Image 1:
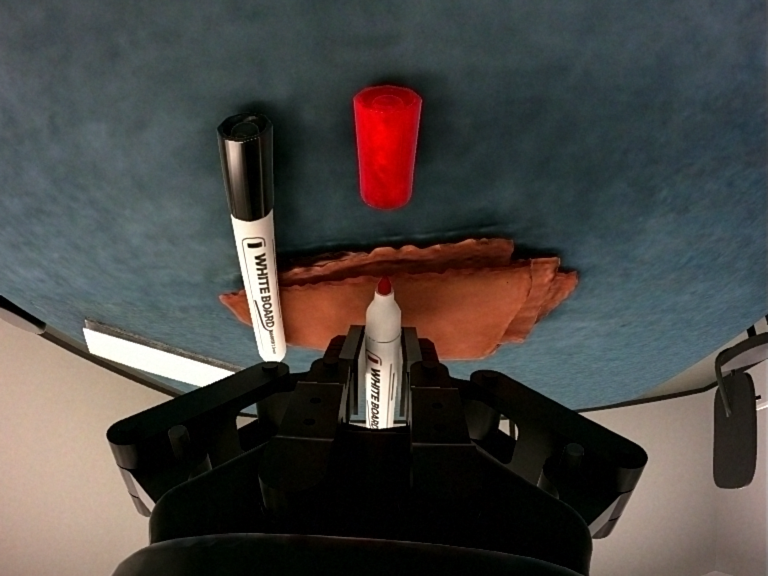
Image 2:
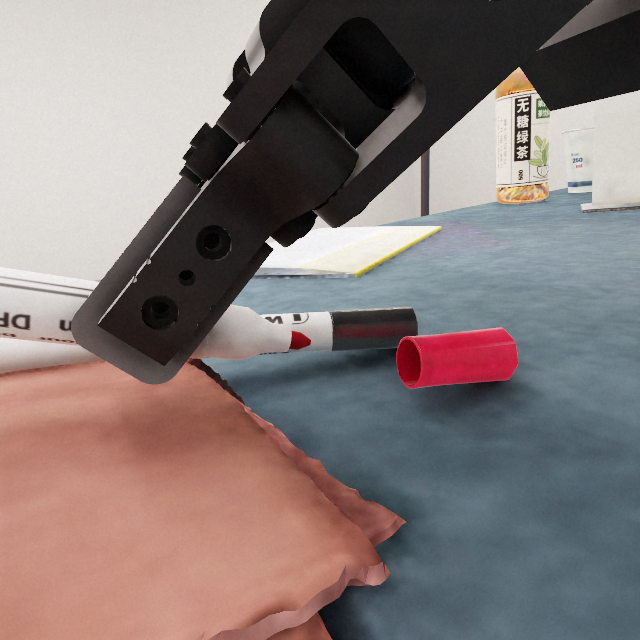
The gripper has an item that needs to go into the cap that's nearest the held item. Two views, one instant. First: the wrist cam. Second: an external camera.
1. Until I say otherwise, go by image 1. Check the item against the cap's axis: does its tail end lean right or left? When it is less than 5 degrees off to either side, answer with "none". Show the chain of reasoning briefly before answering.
Leading end at (384, 277)
50 mm back along its center line: (381, 366)
If it were straight, that would be at (383, 347)
The difference has a component of 1.4 px left
At about 2.28 px/mm, that's 1.4 / 2.28 = 0.6 mm
Its tail end leans asin(0.6 / 50) = 1° that way, so its leading end points right
Answer: none
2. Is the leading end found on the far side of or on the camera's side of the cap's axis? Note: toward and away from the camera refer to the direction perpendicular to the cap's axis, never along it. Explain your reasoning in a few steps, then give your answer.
Image 1: leading end at (384, 277), cap at (386, 193)
Image 2: leading end at (309, 342), cap at (408, 362)
Let g be the gap along the axis, d the offset away from image 1's camera, and s the offset to the right in image 1
s ≈ 0.1 mm
In image 1 it looks 28.0 mm out along the axis: 0.79 g - 0.62 d = 28.0
In image 2 it looks -7.4 mm across the axis (down is positive): 0.92 d + 0.39 s = -7.4
Solving: g = 29.1 mm, d = -8.1 mm
Answer: camera's side
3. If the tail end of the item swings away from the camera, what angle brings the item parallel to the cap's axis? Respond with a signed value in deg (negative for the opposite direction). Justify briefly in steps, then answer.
Leading end at (384, 277)
50 mm back along its center line: (381, 366)
If it were straight, that would be at (383, 347)
The difference has a component of 19.6 px towards the camera
At about 2.02 px/mm, that's 19.6 / 2.02 = 9.7 mm
Its tail end leans asin(9.7 / 50) = 11° that way, so its leading end points away from the camera
Answer: +11
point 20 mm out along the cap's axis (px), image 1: (385, 240)
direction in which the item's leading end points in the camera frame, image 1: [0.03, -0.75, -0.66]
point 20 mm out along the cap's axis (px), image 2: (342, 368)
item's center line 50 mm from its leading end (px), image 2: (93, 314)
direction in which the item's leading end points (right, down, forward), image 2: [0.92, 0.14, 0.35]
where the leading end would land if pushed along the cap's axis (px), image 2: (411, 334)
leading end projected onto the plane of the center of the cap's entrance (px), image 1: (386, 211)
